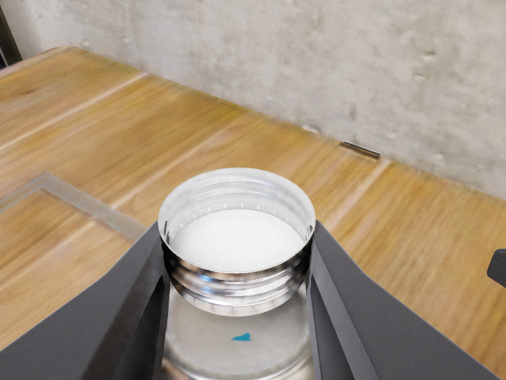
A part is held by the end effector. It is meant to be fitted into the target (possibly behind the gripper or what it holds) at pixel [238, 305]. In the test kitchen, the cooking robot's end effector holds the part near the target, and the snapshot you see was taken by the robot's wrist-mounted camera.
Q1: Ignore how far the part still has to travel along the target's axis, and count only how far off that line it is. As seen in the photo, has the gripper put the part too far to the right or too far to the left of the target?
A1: It has put it too far to the right.
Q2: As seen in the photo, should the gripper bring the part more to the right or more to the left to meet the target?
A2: It should bring it more to the left.
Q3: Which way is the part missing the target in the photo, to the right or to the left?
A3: It's missing it to the right.
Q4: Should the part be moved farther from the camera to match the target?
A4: Yes
